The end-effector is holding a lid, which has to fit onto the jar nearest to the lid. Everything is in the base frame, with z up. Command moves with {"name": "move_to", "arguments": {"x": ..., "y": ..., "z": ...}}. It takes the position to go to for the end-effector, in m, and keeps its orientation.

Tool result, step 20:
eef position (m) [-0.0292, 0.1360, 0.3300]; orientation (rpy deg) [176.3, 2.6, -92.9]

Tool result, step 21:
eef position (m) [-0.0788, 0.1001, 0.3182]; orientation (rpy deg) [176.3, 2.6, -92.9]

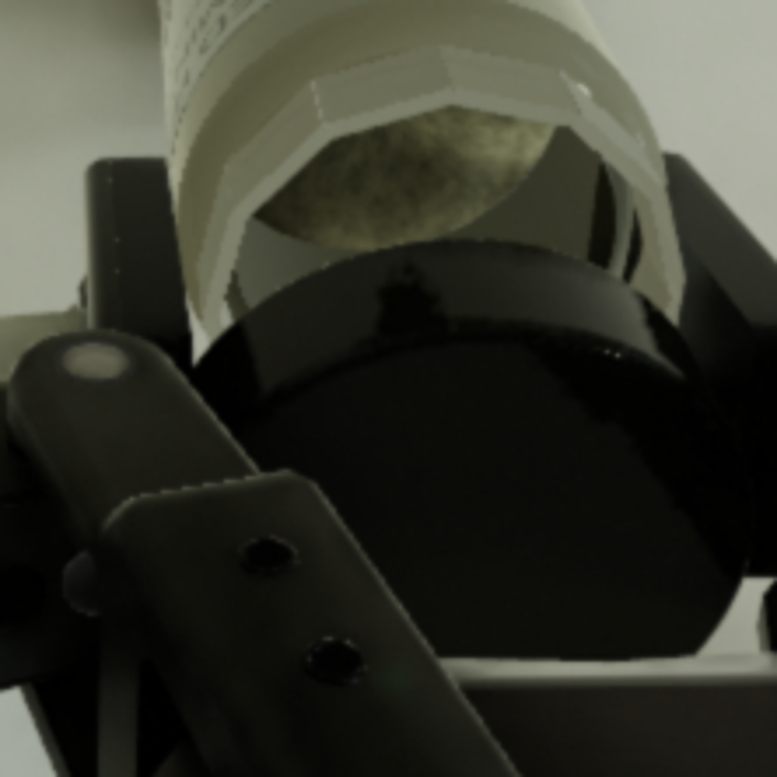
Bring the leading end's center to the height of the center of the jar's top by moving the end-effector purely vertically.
{"name": "move_to", "arguments": {"x": -0.0788, "y": 0.1001, "z": 0.3119}}

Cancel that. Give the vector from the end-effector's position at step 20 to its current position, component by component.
[-0.0496, -0.0359, -0.0118]
